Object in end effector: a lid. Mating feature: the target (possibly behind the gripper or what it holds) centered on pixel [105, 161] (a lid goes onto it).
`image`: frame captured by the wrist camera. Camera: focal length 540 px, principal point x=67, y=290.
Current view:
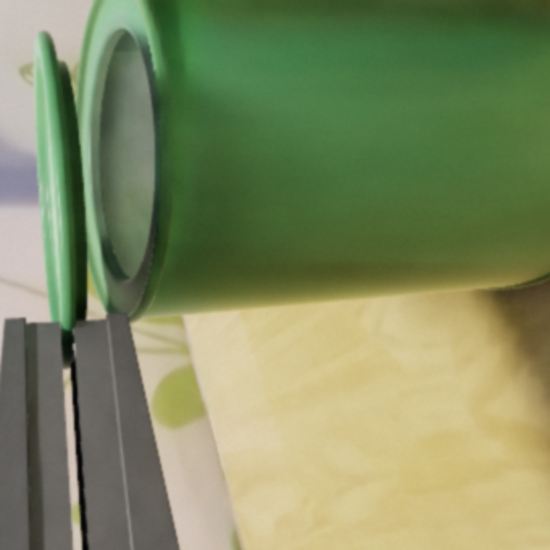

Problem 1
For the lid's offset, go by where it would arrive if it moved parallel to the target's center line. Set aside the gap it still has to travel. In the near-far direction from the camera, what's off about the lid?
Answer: It's too near the camera.

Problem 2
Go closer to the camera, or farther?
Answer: Farther.

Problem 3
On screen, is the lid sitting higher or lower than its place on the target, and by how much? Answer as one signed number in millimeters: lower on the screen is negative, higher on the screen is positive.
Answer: -13 mm

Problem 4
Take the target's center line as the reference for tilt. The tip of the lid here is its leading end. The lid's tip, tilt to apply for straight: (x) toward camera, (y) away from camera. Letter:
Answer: y

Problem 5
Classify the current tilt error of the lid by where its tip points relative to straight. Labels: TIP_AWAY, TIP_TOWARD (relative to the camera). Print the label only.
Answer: TIP_TOWARD

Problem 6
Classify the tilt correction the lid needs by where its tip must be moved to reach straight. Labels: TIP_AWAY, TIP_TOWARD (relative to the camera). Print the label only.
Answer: TIP_AWAY
